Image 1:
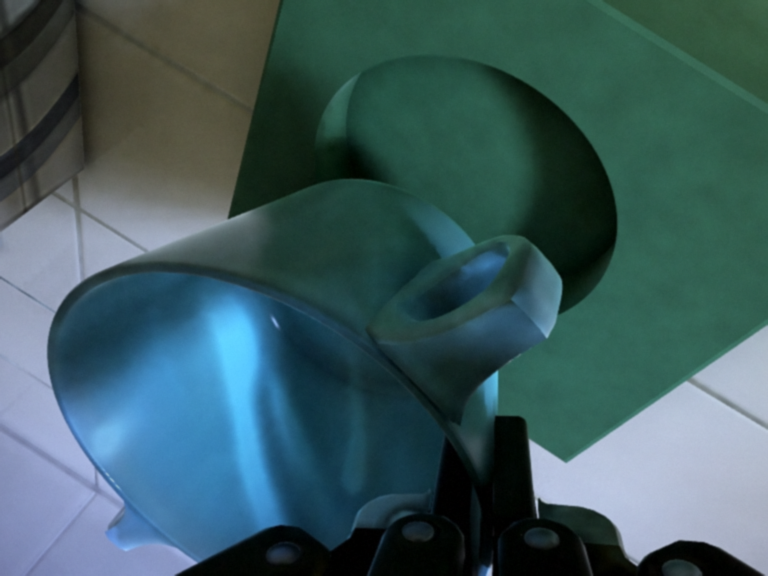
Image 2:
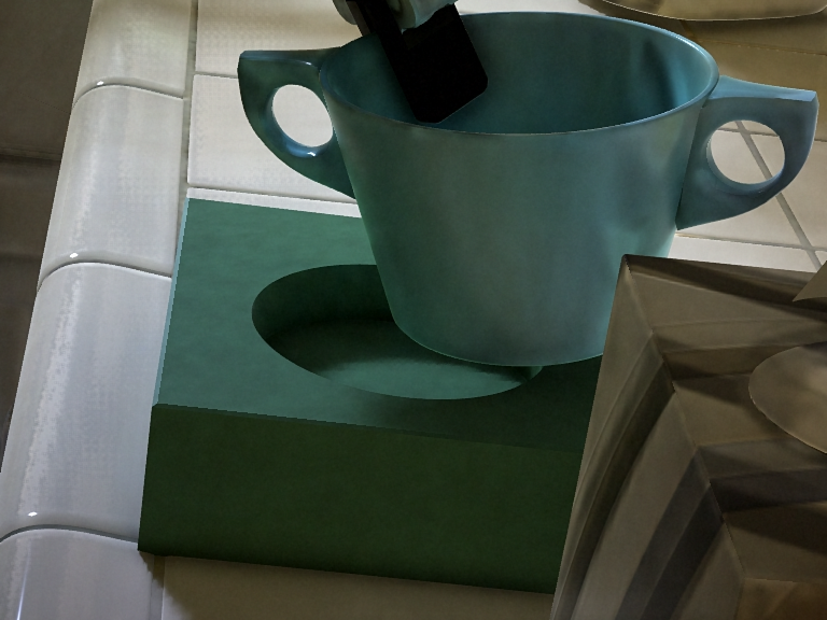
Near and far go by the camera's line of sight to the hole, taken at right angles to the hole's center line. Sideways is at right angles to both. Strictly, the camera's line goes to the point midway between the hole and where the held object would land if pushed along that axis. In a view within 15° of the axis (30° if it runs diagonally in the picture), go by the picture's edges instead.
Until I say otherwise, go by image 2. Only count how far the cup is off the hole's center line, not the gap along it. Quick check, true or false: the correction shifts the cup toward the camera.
False

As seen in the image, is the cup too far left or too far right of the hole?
Too far right

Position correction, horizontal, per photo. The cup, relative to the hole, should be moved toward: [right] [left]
Left

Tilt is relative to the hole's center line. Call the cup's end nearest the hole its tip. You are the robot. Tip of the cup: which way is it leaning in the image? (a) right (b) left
a

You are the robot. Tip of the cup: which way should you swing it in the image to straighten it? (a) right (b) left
b

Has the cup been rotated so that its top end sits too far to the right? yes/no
no
